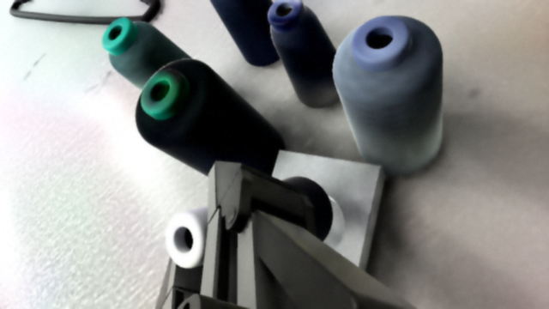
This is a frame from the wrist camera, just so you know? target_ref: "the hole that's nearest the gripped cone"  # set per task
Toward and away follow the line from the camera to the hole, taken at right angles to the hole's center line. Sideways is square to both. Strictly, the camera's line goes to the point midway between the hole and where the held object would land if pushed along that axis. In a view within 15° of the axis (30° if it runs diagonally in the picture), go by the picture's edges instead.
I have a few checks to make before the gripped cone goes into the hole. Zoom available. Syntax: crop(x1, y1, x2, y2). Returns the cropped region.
crop(150, 60, 380, 290)
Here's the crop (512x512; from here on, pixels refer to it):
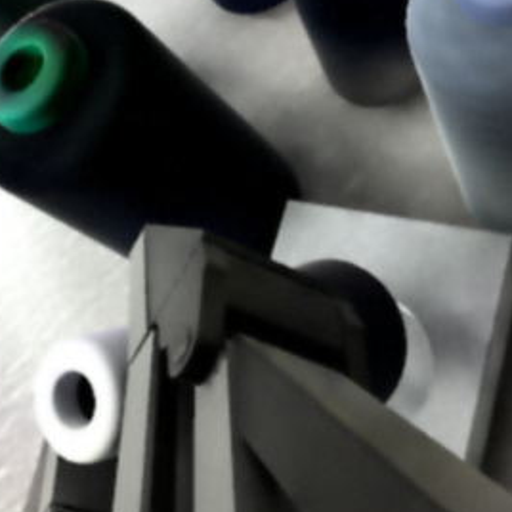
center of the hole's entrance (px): (357, 365)
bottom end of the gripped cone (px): (333, 339)
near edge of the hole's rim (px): (424, 402)
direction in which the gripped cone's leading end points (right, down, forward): [0.52, 0.05, 0.86]
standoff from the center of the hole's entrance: 24.2 mm
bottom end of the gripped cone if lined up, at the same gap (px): (330, 351)
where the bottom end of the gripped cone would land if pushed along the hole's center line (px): (360, 355)
